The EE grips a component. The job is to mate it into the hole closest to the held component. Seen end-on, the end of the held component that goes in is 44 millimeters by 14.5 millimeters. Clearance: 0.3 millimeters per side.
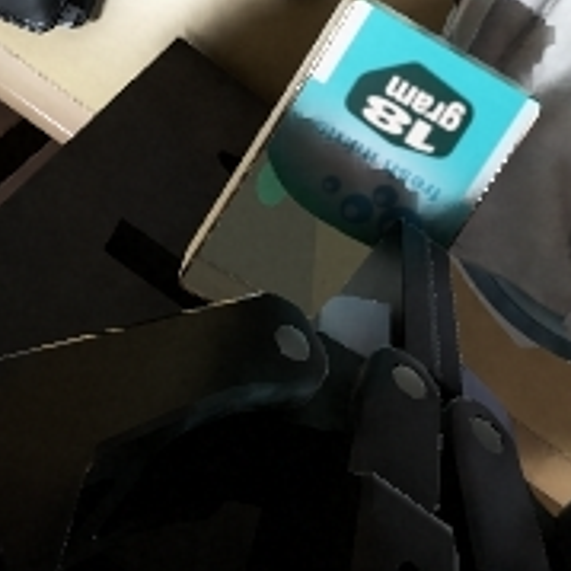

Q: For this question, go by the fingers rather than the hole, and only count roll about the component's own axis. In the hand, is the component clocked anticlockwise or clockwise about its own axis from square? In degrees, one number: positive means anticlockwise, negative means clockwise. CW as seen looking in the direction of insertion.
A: -1
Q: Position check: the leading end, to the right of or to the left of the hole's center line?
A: right
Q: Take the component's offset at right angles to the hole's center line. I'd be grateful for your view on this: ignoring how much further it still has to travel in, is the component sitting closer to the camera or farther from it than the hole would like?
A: closer
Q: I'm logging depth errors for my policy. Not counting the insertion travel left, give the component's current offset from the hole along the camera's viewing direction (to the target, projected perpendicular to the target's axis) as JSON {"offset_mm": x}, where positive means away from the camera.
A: {"offset_mm": -5}
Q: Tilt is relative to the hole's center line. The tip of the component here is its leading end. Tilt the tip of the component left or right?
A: Left
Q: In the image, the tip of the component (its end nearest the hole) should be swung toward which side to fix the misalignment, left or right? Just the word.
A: left
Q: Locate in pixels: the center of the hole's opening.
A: [193, 291]
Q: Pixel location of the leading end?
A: [268, 316]
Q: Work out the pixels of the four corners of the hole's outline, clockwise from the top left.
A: [121, 216], [275, 329], [269, 371], [100, 248]
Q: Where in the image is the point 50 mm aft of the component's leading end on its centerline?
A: [392, 117]
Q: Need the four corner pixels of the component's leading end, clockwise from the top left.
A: [186, 250], [355, 346], [357, 388], [172, 283]
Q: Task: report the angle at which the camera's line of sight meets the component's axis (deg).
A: 62 degrees
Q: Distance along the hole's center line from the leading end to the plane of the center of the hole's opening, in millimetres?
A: 10 mm
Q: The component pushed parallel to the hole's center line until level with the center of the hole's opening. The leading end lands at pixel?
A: [239, 352]
